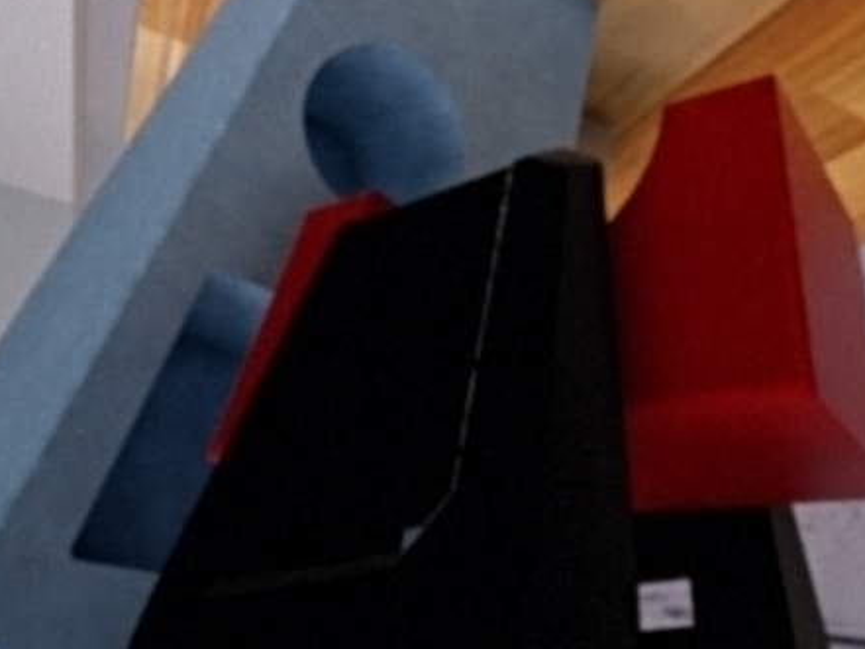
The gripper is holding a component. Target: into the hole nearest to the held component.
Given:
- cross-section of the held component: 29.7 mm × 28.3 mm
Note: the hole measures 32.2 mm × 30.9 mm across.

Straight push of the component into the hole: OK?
Not yet. Swing the component's rear end 12 degrees nearer to the camera, pivoting on its leading end. Move the component 6 mm toward the bottom of the picture and 4 mm nearer to the camera. Then push it straight in.
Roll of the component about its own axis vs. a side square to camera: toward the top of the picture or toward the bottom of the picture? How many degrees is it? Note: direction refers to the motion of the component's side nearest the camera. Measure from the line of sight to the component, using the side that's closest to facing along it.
up, 27 degrees
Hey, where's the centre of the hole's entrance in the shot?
(275,433)
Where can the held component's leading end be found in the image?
(354,365)
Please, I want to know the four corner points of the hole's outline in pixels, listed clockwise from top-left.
(211,266), (412,352), (339,604), (64,558)
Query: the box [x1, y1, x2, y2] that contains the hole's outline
[64, 266, 412, 604]
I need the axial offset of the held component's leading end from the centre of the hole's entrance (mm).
11 mm
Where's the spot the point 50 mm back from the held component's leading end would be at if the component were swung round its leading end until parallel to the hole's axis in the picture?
(687,301)
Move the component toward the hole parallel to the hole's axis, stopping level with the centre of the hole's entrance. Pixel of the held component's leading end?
(307,374)
